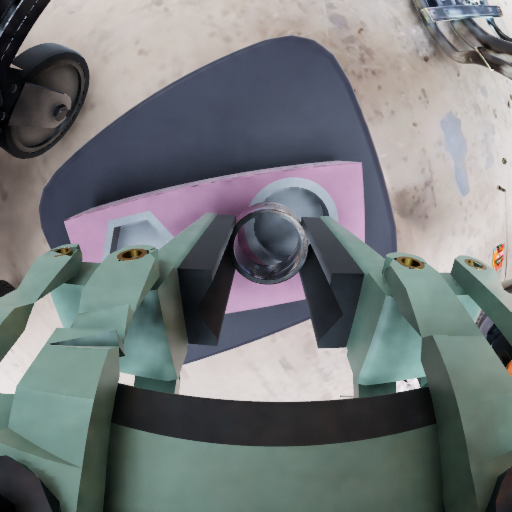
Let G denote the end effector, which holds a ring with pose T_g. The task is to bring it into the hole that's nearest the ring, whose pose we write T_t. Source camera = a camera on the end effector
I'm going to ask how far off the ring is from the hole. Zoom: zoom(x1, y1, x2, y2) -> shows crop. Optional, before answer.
zoom(150, 130, 370, 350)
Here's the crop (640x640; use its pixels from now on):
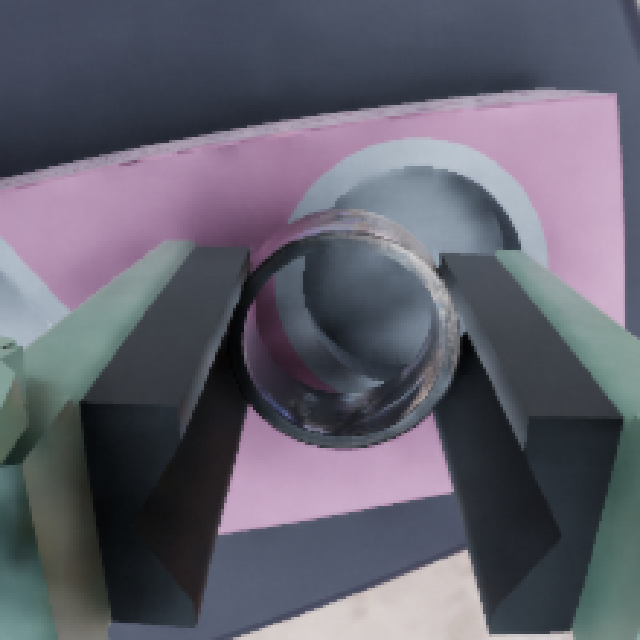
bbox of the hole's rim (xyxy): [303, 166, 522, 385]
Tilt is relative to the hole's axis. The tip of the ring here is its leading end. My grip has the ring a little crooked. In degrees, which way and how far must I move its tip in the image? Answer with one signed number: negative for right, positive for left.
7°
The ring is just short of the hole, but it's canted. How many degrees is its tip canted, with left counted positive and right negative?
-7°
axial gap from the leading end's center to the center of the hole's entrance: 3.8 mm
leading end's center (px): [343, 311]
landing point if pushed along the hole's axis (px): [339, 303]
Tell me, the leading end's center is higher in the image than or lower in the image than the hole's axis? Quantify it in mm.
3.5 mm lower
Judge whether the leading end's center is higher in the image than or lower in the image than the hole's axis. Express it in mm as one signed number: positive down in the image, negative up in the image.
3.5
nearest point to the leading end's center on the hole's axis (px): [423, 286]
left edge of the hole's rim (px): [303, 281]
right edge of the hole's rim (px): [523, 279]
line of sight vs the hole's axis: 20°
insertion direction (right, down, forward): [-0.09, -0.36, 0.93]
